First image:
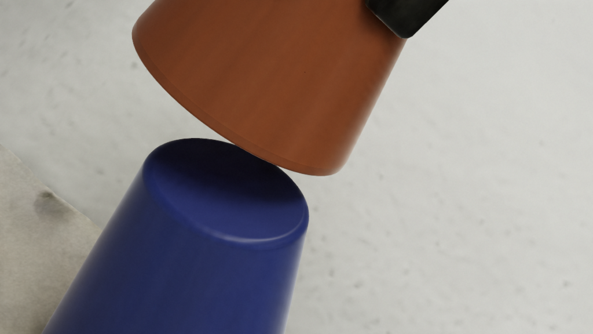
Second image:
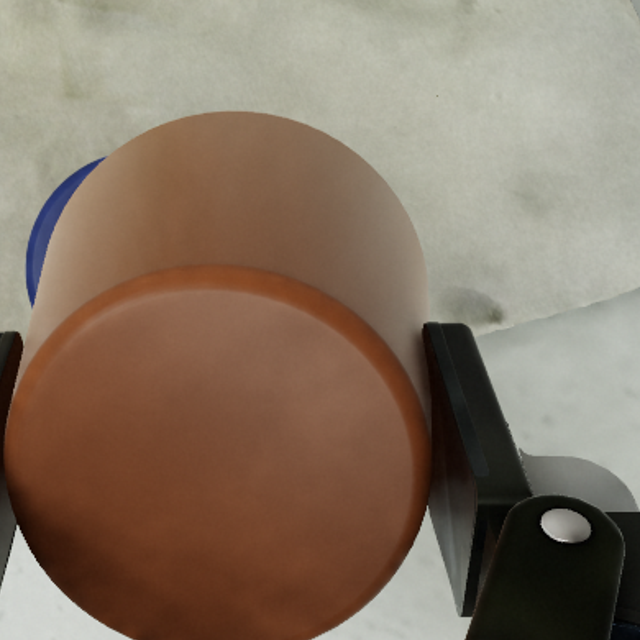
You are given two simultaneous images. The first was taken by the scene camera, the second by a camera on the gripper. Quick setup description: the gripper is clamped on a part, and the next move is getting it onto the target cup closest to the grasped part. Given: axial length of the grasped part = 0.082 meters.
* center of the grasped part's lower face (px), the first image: (238, 96)
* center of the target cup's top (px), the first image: (228, 187)
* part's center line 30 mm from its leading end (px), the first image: (291, 19)
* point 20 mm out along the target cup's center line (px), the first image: (248, 135)
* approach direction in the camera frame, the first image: [-0.32, 0.79, 0.52]
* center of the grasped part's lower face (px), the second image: (232, 305)
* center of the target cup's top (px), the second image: (139, 267)
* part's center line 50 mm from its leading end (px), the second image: (223, 390)
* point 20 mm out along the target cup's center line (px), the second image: (128, 260)
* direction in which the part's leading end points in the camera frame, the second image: [0.08, -0.30, 0.95]
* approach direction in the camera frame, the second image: [0.08, -0.01, 1.00]
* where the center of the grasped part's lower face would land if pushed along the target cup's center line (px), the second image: (234, 307)
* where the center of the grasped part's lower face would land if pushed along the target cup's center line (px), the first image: (220, 143)
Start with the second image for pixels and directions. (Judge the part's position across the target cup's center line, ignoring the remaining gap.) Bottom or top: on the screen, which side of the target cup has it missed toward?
bottom
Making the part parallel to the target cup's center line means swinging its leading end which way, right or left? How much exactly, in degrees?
0 degrees
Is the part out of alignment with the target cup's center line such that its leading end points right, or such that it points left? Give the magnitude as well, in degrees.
0 degrees
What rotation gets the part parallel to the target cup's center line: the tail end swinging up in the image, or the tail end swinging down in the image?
up
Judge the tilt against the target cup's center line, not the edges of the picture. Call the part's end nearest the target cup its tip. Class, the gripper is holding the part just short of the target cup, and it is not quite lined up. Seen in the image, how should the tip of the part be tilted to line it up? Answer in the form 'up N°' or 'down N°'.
down 17°
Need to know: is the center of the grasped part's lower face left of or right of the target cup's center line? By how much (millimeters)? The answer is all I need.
right, 21.2 mm
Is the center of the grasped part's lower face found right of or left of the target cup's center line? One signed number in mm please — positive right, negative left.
21.2
